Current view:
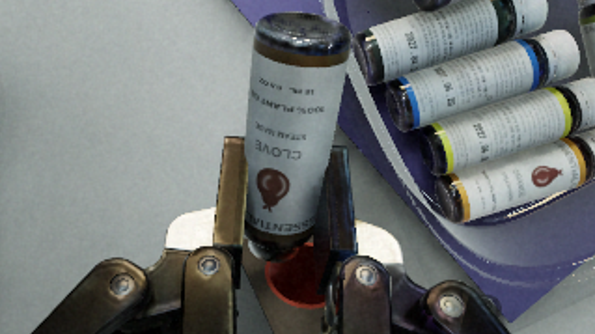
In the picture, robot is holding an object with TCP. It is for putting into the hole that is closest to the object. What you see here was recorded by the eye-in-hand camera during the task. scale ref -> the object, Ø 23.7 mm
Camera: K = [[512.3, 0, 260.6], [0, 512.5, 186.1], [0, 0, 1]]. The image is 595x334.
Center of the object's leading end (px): (273, 245)
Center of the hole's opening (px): (305, 273)
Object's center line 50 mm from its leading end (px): (293, 100)
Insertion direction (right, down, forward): [-0.08, 0.71, 0.70]
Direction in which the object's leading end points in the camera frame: [-0.09, 0.82, 0.57]
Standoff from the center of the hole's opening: 13.8 mm
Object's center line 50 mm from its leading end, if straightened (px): (294, 117)
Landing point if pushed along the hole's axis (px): (269, 271)

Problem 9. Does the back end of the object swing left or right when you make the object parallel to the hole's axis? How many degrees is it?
Right, 1°

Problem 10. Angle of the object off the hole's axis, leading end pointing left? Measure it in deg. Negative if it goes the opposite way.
-1

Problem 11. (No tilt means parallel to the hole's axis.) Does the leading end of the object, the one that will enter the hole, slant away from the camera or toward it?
toward
